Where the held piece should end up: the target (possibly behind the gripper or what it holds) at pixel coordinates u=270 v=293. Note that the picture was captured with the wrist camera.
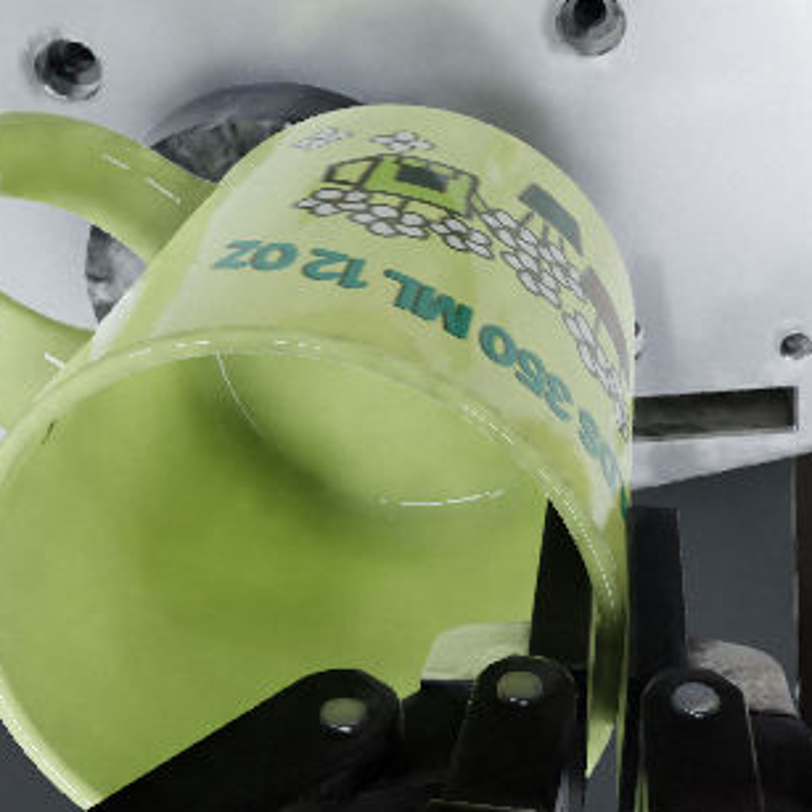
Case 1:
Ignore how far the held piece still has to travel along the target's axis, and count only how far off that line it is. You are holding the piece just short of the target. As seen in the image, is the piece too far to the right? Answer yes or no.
Yes

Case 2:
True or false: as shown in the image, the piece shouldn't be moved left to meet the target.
False

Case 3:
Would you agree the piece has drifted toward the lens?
Yes

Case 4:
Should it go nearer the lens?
No

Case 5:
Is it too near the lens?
Yes

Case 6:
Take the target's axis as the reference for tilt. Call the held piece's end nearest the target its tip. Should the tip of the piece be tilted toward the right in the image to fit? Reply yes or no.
no

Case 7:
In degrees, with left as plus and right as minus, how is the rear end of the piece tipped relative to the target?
+6°

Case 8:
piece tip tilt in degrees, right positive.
6

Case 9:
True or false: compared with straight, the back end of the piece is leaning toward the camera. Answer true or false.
true

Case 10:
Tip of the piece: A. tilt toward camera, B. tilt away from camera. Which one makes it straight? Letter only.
A

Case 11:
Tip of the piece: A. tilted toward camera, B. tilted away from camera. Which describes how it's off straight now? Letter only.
B
